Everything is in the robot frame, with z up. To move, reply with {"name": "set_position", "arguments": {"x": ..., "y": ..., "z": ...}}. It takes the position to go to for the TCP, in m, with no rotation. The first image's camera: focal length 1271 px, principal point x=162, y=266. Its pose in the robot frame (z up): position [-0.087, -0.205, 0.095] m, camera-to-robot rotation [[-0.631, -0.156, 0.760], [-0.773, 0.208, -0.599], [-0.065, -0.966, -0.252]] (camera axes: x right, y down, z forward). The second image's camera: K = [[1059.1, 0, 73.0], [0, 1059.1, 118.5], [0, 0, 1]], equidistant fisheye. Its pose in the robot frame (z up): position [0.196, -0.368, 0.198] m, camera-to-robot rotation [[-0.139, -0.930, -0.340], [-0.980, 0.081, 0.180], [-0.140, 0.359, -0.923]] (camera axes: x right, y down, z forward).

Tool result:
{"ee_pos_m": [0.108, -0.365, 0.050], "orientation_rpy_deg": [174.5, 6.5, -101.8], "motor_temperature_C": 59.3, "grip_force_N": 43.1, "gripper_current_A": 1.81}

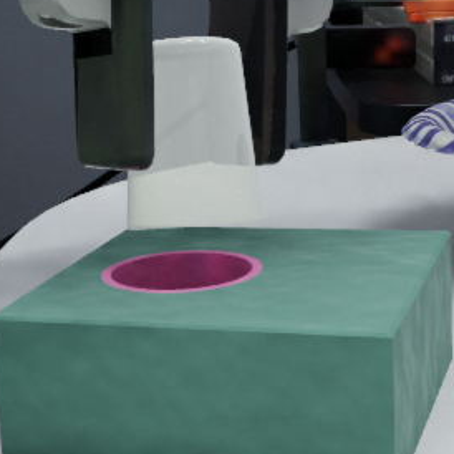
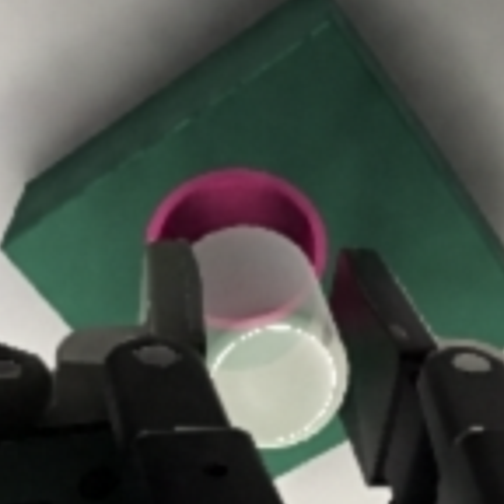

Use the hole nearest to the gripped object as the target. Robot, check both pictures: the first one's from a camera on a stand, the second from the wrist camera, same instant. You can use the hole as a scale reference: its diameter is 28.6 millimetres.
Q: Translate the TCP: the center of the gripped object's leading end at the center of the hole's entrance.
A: {"name": "set_position", "arguments": {"x": 0.112, "y": -0.364, "z": 0.040}}
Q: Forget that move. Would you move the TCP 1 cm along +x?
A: {"name": "set_position", "arguments": {"x": 0.118, "y": -0.365, "z": 0.050}}
